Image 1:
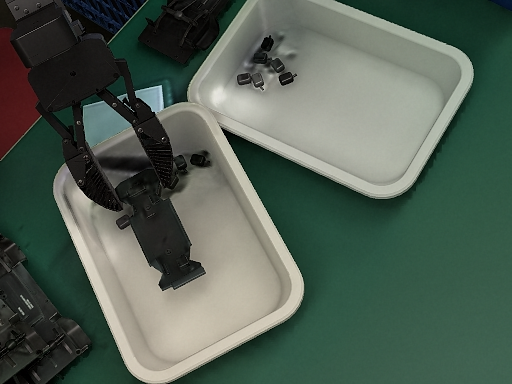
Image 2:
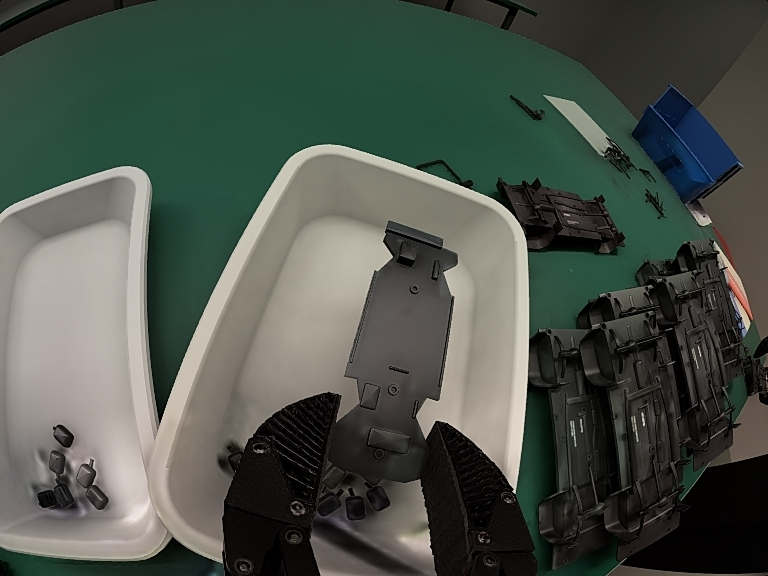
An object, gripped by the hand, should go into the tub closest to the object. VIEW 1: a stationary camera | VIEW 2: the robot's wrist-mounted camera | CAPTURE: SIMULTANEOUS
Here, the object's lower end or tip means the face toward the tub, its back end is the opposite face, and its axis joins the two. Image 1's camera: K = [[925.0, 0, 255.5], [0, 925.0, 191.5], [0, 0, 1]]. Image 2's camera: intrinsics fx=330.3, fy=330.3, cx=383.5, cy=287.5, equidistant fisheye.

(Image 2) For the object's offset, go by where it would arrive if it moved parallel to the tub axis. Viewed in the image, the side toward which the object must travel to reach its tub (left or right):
Left
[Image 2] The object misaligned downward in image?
Yes
